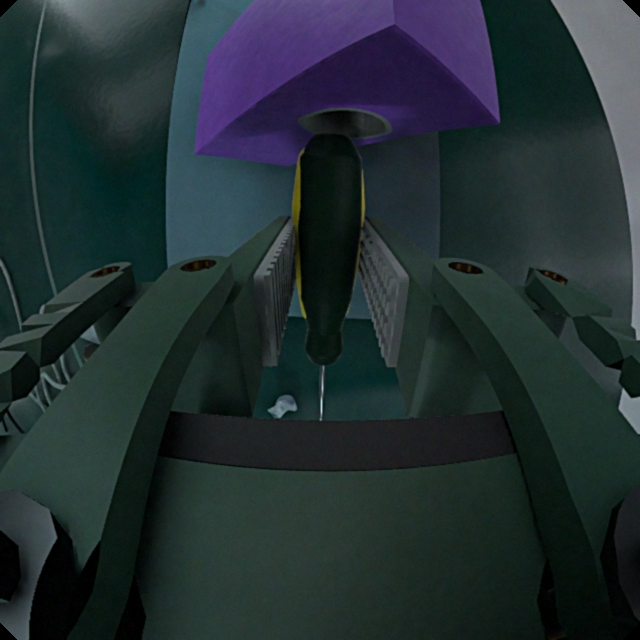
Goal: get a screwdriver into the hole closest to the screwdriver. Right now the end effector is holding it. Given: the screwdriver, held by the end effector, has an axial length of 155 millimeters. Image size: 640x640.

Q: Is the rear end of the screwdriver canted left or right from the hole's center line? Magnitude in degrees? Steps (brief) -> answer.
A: Leading end at x=331, y=133
50 mm back along its center line: x=326, y=264
If it were straight, that would be at x=325, y=267
The difference has a component of 0.1 px right
At about 2.69 px/mm, that's 0.1 / 2.69 = 0.0 mm
Its rear end leans asin(0.0 / 50) = 0° that way
So: 0 deg

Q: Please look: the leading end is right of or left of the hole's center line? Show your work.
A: Leading end at x=331, y=133, hole at x=345, y=125
Gap along the axis ≈ 1.8 mm
Pushed straight in, it lands at x=331, y=129
Its miss has a component of 14.5 px left
Scale that way ≈ 2.83 px/mm
Offset = 14.5 / 2.83 = 5.1 mm
So: Left

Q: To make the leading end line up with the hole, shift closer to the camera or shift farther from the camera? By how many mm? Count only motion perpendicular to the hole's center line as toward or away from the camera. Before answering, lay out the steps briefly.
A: Leading end at x=331, y=133, hole at x=345, y=125
Gap along the axis ≈ 1.8 mm
Pushed straight in, it lands at x=331, y=129
Its miss has a component of 4.2 px farther from the camera
Scale that way ≈ 0.97 px/mm
Offset = 4.2 / 0.97 = 4.3 mm
So: Closer, 4.3 mm

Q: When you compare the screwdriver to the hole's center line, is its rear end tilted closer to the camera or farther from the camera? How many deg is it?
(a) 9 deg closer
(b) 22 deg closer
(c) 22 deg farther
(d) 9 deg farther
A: d

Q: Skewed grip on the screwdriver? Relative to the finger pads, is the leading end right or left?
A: Right

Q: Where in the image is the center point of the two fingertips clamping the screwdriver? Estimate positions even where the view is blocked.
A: x=327, y=245

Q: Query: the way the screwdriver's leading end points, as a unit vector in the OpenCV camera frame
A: [0.03, -0.91, -0.41]
